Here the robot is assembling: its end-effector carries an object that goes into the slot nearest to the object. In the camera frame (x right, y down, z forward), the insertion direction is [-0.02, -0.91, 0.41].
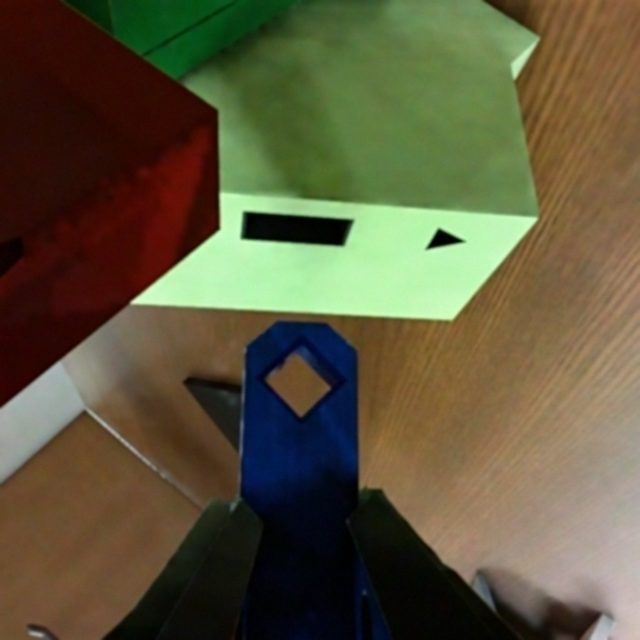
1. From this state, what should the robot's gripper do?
Swing the object's tail end 8° toward the viewer, pivoting on its leading end. Move the object 1 mm to the left and 3 mm away from the viewer. Then guide it straight in.
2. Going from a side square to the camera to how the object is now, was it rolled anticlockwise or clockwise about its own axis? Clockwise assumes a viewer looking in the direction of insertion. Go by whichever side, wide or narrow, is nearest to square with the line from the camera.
Clockwise
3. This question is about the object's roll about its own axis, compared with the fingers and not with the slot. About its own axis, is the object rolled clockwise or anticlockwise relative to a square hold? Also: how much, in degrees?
Clockwise, 7°
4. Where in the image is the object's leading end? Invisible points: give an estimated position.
(299,328)
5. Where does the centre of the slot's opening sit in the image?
(296,229)
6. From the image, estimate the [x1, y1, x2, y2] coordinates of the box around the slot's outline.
[244, 212, 350, 245]
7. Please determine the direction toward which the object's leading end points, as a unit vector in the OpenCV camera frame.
[0.00, -0.96, 0.29]
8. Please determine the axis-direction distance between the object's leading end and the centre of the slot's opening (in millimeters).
21 mm
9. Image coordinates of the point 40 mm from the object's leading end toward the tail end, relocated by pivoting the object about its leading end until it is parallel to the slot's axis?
(301,585)
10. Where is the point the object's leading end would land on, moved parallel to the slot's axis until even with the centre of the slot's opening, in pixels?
(298,219)
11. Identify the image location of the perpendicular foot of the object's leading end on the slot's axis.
(296,335)
